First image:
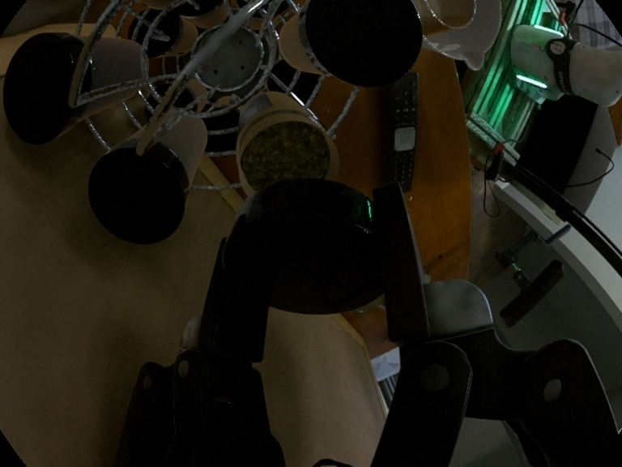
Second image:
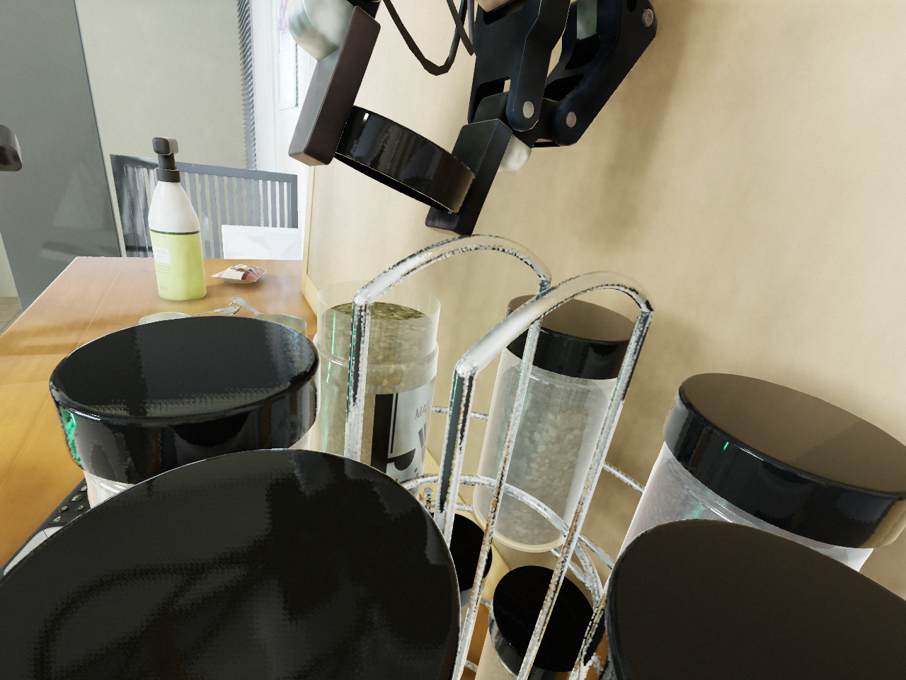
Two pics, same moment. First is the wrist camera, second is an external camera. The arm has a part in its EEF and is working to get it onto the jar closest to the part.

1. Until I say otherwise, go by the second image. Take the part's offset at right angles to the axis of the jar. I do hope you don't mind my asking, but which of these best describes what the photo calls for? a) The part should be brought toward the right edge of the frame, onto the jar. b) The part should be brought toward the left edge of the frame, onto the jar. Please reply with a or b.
b

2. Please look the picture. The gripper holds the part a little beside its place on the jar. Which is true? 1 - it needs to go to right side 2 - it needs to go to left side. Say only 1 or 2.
2

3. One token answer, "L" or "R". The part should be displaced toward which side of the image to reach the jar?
L

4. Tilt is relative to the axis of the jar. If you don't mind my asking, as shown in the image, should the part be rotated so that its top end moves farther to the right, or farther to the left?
Its top end should move 18° farther to the left.

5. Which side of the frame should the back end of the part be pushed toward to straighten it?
Left

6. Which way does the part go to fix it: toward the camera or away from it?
Toward the camera, 6.5 mm.

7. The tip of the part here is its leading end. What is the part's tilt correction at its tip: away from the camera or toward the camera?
The tip needs 7° away from the camera.

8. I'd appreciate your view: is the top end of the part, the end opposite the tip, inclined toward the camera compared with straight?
No
